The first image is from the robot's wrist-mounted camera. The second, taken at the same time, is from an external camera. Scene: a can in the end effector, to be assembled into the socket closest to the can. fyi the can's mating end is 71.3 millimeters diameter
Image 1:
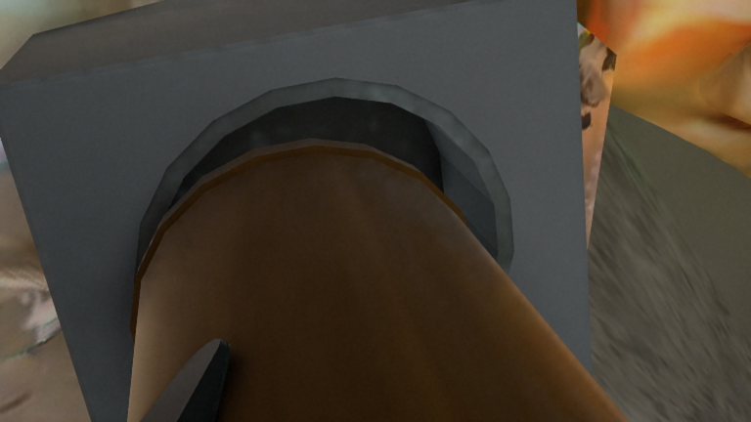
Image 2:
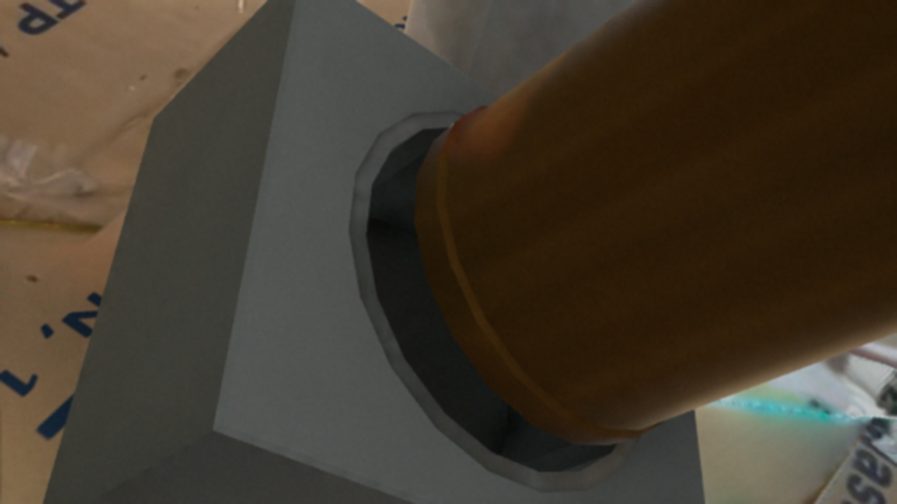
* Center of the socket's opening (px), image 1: (333, 266)
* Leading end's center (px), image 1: (309, 297)
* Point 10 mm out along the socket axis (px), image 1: (342, 287)
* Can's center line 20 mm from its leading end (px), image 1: (324, 345)
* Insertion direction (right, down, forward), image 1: [-0.23, -0.35, 0.91]
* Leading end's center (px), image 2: (543, 277)
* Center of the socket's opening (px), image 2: (516, 289)
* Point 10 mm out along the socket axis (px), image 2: (554, 269)
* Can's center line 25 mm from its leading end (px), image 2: (644, 224)
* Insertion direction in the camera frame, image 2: [-0.66, 0.41, 0.62]
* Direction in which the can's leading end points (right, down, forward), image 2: [-0.68, 0.41, 0.61]
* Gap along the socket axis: 1.5 mm
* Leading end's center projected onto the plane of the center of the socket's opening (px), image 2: (538, 280)
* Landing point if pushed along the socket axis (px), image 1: (308, 294)

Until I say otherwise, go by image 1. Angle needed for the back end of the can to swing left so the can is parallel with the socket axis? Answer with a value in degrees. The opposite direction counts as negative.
-1.2

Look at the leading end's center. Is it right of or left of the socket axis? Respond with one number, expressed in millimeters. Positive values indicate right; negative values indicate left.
-7.0

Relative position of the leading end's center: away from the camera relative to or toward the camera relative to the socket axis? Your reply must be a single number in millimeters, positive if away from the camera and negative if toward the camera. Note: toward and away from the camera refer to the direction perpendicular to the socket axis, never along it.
3.9
